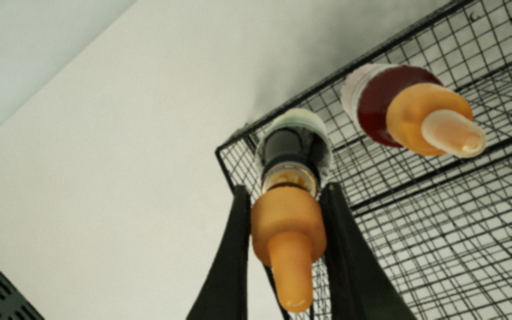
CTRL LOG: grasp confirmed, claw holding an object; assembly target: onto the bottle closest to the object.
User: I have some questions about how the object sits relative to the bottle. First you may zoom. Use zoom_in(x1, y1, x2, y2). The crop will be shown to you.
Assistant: zoom_in(200, 120, 400, 320)
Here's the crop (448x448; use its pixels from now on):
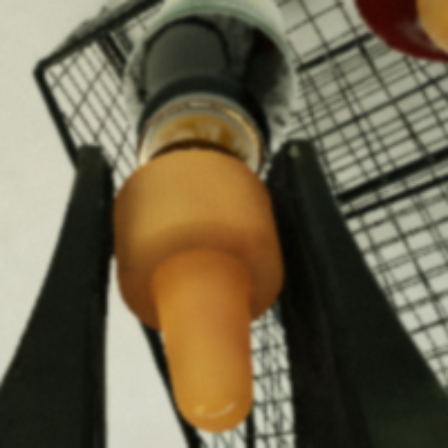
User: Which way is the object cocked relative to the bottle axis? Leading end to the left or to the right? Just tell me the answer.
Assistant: Left
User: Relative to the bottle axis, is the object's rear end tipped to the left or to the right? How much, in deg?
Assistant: 9.5° right
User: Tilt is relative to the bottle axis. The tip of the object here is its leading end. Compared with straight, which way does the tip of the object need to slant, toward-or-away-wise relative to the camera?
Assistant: Away from the camera
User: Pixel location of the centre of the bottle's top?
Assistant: [195, 192]
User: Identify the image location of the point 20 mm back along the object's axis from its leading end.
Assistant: [200, 287]
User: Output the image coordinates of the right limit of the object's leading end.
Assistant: [269, 216]
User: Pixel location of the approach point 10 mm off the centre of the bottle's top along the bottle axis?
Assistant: [192, 215]
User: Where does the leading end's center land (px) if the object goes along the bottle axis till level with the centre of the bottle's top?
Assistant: [194, 191]
